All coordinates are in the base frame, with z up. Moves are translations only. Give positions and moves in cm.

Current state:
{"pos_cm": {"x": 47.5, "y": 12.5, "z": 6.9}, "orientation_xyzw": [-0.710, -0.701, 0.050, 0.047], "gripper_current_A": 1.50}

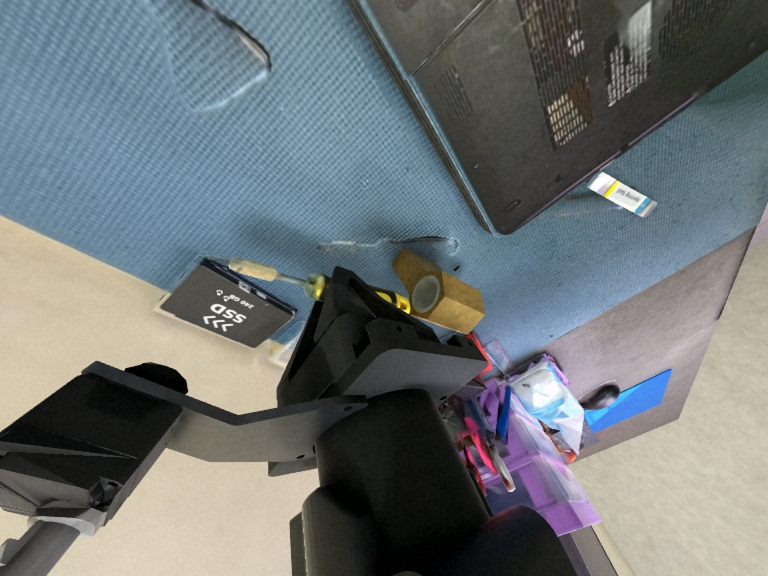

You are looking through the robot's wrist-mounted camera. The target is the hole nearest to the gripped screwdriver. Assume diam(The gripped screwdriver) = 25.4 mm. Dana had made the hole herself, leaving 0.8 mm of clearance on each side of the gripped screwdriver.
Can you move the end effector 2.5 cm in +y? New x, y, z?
{"x": 47.5, "y": 15.0, "z": 6.9}
